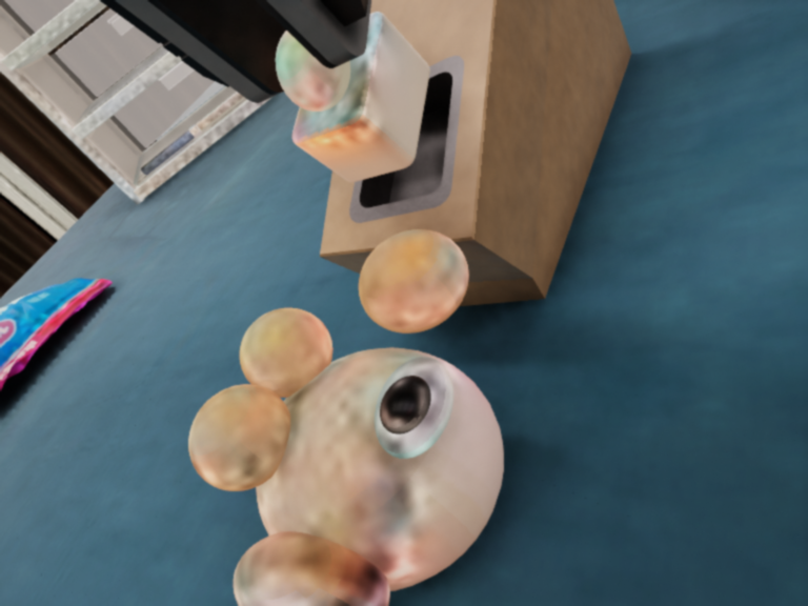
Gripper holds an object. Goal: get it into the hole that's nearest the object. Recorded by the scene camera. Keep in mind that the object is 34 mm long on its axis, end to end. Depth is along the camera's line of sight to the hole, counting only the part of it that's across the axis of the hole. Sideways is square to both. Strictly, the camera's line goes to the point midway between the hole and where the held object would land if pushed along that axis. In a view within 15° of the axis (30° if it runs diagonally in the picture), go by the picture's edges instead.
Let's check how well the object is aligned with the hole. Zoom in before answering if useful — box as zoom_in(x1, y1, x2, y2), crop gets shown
zoom_in(170, 0, 470, 300)
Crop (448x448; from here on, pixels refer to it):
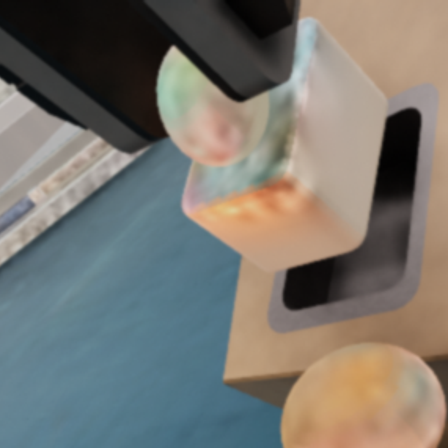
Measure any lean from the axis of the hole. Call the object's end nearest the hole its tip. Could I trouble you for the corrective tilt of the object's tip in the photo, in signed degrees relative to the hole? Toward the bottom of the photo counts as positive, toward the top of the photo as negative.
-2.9°
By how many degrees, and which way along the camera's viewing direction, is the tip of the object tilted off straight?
3.3° toward the camera
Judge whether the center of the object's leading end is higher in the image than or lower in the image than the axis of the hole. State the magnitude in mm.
higher, 1 mm
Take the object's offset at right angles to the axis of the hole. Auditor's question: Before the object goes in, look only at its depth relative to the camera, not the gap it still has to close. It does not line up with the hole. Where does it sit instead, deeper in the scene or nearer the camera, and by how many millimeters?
Deeper in the scene, 4 mm
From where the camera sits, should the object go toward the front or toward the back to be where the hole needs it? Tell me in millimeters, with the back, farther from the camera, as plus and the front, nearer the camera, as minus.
-4 mm
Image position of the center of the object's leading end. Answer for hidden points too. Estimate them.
(326, 189)
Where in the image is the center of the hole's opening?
(349, 211)
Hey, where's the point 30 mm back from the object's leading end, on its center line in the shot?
(193, 69)
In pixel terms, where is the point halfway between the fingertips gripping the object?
(179, 32)
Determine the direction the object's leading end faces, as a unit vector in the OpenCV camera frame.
[0.58, 0.31, 0.75]
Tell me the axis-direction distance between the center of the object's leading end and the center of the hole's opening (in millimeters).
4 mm
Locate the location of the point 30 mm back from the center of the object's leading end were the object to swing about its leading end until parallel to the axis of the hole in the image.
(192, 83)
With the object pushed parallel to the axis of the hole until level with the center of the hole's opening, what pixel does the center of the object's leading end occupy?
(339, 199)
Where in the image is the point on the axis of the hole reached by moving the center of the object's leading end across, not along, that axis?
(336, 201)
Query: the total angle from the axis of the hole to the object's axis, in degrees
4.4°
